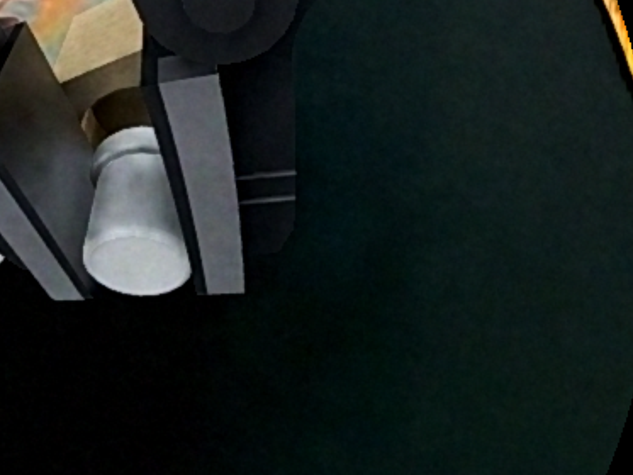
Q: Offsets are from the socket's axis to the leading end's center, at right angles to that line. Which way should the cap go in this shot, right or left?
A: It should go left.
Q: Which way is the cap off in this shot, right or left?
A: It's off to the right.
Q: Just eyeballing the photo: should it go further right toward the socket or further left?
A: It should go further left.
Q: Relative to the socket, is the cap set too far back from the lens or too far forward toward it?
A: Too far back from the lens, 2.8 mm.
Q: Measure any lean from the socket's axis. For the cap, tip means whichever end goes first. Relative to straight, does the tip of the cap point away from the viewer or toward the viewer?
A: away
